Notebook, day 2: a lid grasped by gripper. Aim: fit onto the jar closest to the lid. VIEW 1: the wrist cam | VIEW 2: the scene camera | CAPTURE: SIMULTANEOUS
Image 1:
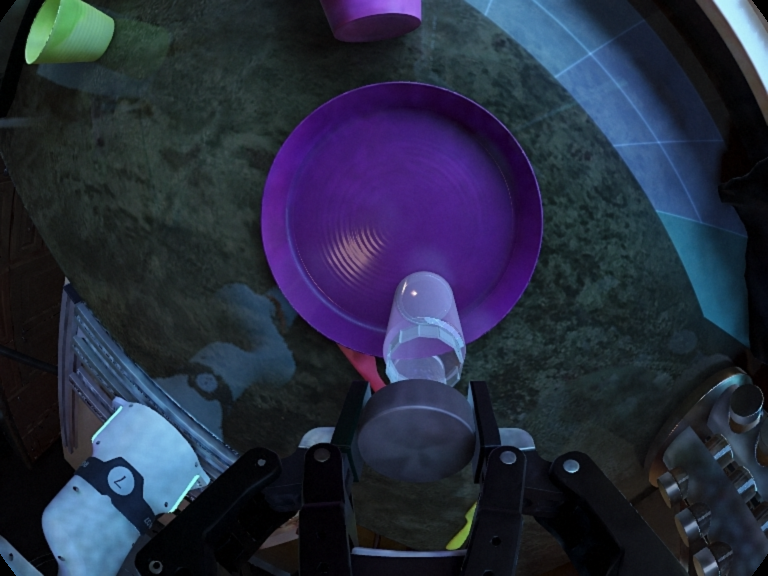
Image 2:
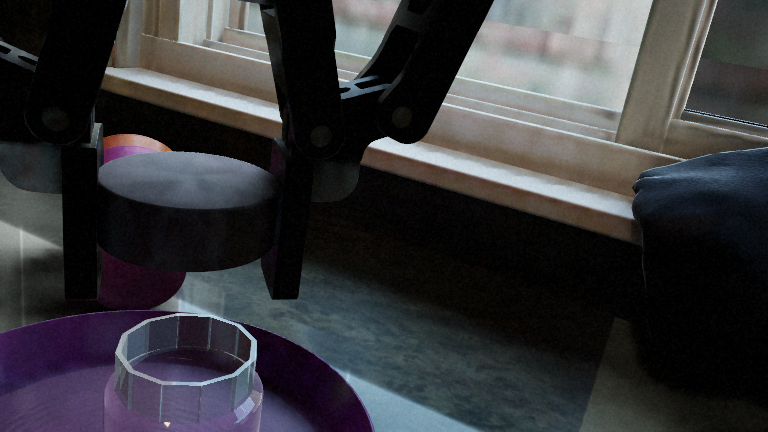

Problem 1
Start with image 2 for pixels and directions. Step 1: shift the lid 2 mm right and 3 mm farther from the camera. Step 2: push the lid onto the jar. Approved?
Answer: Yes. It's already straight, so go ahead.
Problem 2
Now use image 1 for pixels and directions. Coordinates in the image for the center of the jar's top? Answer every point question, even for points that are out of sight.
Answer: (424, 368)
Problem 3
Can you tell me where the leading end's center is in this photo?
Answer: (417, 421)
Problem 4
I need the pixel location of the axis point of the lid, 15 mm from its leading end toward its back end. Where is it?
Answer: (416, 450)
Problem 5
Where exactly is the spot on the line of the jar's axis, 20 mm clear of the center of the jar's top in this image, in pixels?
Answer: (424, 394)
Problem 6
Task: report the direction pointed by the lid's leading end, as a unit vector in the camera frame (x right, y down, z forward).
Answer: [0.12, -0.36, 0.93]
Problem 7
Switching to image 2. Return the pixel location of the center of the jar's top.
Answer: (189, 346)
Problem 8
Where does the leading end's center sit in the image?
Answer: (187, 233)
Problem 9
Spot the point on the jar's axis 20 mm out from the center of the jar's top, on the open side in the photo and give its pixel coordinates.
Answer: (193, 279)
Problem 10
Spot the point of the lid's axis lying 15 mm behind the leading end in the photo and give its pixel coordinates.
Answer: (190, 177)
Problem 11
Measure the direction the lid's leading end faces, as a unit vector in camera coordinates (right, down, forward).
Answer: [-0.15, 0.92, 0.35]
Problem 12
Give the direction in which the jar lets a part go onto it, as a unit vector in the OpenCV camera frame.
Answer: [-0.15, 0.93, 0.32]
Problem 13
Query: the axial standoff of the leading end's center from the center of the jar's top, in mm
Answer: 34 mm
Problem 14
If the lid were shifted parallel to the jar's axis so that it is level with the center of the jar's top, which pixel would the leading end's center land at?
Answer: (180, 351)
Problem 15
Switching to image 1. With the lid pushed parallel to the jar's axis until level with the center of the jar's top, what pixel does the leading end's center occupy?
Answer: (419, 372)
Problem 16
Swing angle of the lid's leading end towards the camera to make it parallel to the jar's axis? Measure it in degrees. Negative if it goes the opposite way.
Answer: -1
